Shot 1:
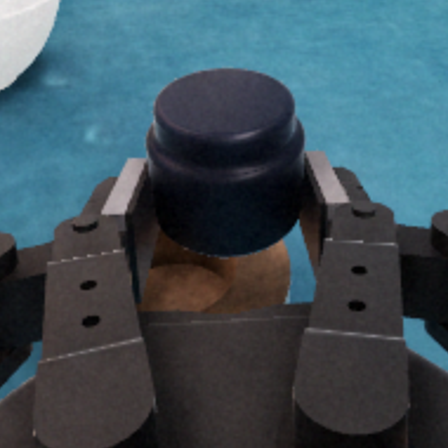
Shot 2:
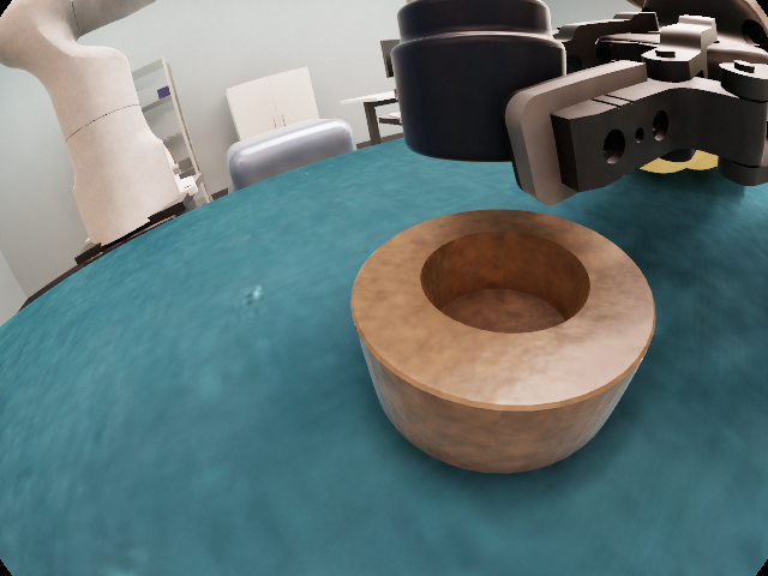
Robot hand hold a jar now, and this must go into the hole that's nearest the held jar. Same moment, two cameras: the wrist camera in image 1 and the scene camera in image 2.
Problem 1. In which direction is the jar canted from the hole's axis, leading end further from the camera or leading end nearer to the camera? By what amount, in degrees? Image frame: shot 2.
Further, 0.9 degrees
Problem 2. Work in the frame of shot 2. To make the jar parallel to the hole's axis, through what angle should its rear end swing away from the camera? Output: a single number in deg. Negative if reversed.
0.9
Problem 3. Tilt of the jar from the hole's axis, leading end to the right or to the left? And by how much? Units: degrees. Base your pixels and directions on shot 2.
Left, 1.3 degrees
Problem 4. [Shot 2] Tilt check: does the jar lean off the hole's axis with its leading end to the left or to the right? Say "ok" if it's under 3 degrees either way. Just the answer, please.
ok
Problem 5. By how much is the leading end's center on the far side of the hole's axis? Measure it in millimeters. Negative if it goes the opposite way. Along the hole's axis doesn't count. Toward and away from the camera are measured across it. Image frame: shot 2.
18
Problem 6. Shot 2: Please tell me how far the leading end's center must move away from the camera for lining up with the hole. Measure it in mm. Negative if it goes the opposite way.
-18
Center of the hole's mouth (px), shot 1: (169, 264)
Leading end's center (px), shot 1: (228, 207)
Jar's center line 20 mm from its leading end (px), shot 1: (226, 147)
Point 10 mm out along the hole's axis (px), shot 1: (167, 240)
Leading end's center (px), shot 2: (484, 142)
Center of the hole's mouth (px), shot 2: (506, 271)
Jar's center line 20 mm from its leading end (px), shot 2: (479, 63)
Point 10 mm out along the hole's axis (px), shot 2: (507, 233)
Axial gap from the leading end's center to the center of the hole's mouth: 26 mm
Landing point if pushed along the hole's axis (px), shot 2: (488, 234)
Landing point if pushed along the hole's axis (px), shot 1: (229, 274)
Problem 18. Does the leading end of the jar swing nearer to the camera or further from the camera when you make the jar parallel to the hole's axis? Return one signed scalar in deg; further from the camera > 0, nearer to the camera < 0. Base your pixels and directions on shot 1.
-0.5
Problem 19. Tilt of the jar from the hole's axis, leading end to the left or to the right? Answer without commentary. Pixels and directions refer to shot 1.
Right
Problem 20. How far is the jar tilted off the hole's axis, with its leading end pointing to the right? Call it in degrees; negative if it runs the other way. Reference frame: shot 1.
1.5
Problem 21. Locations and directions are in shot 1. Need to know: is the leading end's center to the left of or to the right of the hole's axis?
Right
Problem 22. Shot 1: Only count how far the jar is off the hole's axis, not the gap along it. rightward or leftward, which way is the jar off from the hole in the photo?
rightward
